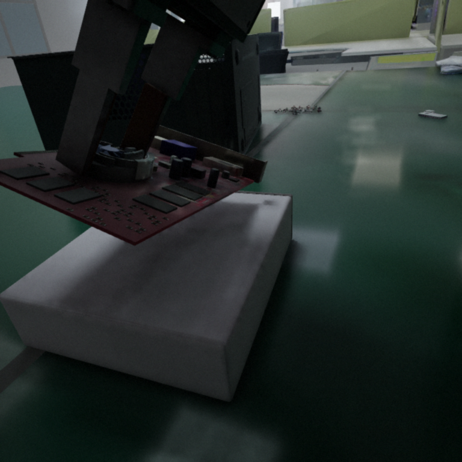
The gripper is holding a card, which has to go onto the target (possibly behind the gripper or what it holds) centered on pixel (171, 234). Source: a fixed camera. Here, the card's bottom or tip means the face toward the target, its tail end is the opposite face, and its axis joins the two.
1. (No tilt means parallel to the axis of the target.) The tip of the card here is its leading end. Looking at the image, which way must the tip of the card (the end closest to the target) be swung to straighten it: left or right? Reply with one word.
right
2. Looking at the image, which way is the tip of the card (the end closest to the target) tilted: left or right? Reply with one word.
left
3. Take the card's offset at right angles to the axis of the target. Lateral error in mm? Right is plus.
-8 mm
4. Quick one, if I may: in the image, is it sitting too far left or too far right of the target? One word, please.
left
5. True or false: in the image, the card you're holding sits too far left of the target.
True
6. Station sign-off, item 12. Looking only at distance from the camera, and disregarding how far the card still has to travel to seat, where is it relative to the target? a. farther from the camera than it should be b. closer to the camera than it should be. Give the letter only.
b
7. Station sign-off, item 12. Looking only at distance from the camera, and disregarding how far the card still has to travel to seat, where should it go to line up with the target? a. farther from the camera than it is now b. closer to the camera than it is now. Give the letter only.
a
